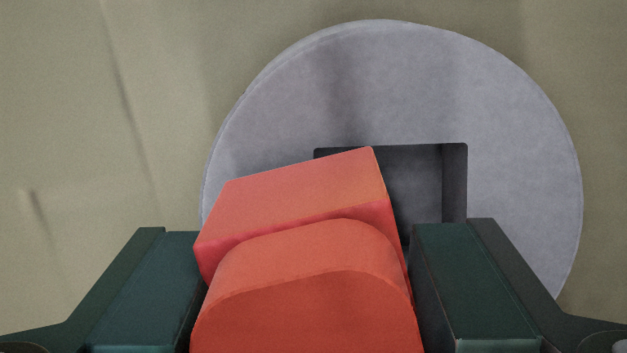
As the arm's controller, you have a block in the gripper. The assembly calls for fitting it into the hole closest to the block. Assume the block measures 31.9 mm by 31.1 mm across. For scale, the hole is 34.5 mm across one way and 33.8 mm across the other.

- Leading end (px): [316, 235]
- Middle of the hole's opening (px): [391, 220]
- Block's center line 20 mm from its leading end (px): [315, 271]
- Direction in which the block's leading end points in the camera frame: [0.01, -0.24, 0.97]
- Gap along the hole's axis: 11.1 mm
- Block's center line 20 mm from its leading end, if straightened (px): [316, 270]
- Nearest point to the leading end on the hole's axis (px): [396, 236]
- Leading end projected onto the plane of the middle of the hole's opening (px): [316, 219]

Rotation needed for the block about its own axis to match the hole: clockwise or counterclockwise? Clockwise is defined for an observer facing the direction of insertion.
Clockwise

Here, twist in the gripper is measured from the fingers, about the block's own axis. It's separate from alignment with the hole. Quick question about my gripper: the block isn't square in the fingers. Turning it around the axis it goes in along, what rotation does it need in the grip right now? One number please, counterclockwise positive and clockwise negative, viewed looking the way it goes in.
-13°

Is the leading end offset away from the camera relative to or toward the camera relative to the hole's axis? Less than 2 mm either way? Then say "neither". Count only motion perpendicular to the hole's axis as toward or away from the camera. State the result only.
Toward

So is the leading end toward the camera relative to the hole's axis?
Yes
